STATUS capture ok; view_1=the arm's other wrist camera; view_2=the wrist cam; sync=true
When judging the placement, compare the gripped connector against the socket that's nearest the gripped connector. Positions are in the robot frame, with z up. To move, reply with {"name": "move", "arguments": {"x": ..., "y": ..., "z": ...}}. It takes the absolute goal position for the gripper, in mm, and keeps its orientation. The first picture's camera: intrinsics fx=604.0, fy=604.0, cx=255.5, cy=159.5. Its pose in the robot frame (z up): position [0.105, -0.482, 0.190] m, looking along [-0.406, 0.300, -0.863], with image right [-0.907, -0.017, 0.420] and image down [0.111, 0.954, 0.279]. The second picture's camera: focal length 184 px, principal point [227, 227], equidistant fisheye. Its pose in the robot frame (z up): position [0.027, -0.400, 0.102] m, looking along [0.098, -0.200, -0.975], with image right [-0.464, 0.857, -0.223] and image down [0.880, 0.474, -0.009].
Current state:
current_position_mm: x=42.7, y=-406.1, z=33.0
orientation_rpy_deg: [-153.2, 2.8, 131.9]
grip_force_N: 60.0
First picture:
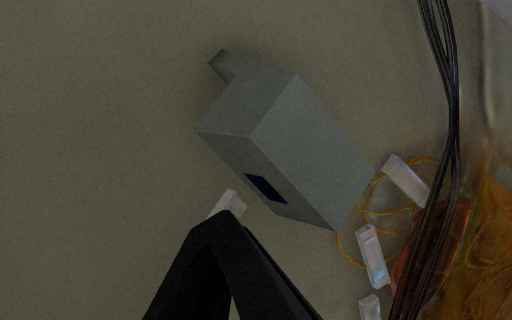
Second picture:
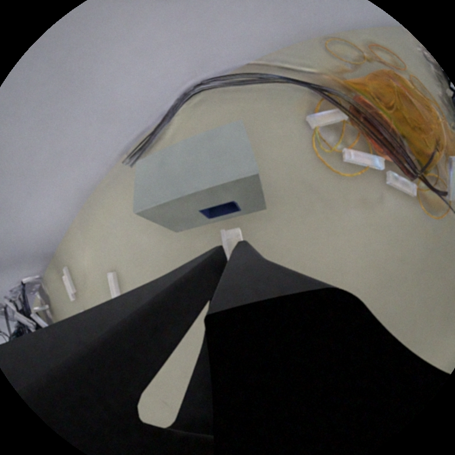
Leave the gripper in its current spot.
{"name": "move", "arguments": {"x": 42.7, "y": -406.1, "z": 33.0}}

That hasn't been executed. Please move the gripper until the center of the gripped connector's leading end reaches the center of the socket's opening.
{"name": "move", "arguments": {"x": 37.5, "y": -411.0, "z": 41.7}}
